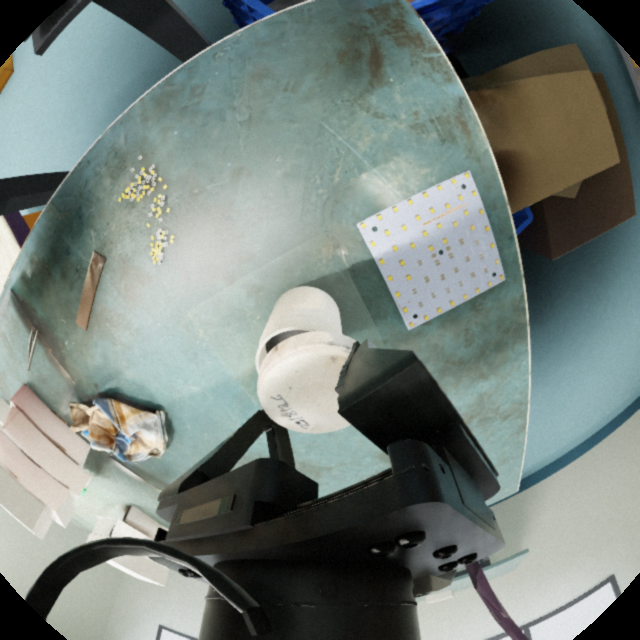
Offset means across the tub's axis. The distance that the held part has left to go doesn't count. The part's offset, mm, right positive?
10.7 mm

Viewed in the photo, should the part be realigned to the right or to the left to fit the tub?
Left

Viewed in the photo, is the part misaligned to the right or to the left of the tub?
Right

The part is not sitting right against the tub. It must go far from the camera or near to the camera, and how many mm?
Far from the camera, by 4.0 mm.

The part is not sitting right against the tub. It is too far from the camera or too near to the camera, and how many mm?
Too near to the camera, by 4.0 mm.

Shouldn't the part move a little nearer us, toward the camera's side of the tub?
No

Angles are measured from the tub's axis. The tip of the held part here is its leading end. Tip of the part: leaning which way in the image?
Left

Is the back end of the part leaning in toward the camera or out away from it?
away

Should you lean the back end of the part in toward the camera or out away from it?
toward

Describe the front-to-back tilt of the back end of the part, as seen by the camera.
Leaning away from the camera
